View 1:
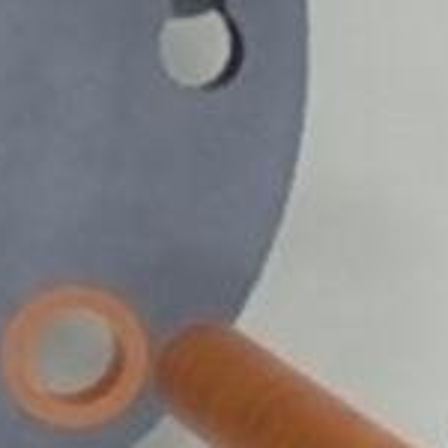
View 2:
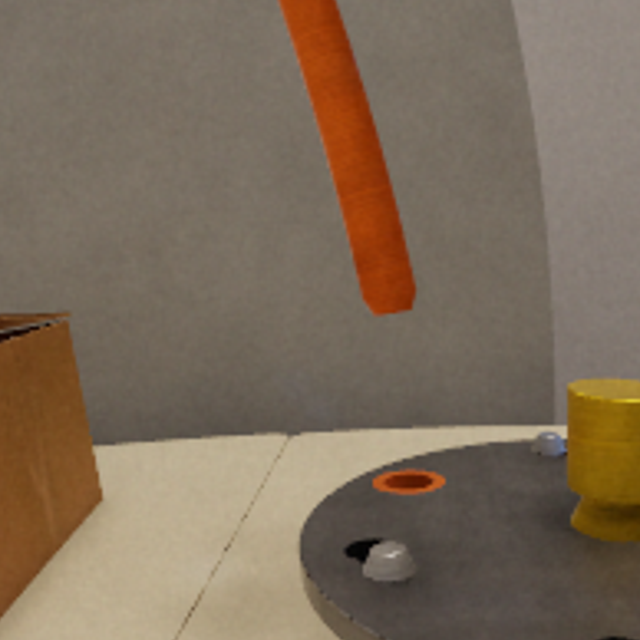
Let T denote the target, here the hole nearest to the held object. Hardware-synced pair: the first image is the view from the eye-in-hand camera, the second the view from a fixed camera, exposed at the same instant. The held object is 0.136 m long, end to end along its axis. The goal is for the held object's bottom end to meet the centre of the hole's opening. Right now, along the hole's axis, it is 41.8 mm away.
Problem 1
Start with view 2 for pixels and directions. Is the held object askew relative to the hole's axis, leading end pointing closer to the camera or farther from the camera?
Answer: closer
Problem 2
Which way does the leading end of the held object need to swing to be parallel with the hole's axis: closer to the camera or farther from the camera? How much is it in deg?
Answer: 2 degrees farther
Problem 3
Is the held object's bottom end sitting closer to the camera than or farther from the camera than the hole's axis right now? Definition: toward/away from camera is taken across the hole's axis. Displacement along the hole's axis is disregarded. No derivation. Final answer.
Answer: closer
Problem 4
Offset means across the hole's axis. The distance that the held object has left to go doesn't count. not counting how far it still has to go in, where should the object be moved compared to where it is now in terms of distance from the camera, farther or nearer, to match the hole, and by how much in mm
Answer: farther, 9.5 mm
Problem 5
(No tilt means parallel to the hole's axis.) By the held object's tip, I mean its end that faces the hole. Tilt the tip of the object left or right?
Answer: Left
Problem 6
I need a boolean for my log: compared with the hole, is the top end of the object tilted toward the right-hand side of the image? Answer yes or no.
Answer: no
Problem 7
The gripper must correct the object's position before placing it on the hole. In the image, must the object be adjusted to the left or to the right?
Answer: To the right
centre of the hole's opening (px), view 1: [75, 357]
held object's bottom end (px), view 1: [193, 365]
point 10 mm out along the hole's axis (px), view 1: [96, 376]
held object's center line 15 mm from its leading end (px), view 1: [250, 407]
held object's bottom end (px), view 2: [393, 312]
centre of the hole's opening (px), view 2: [408, 481]
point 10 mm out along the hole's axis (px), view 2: [406, 441]
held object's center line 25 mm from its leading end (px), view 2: [366, 200]
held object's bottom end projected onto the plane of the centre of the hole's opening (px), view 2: [406, 494]
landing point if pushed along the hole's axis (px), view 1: [94, 286]
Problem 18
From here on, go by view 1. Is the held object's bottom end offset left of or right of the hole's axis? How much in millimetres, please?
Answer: 3.6 mm right
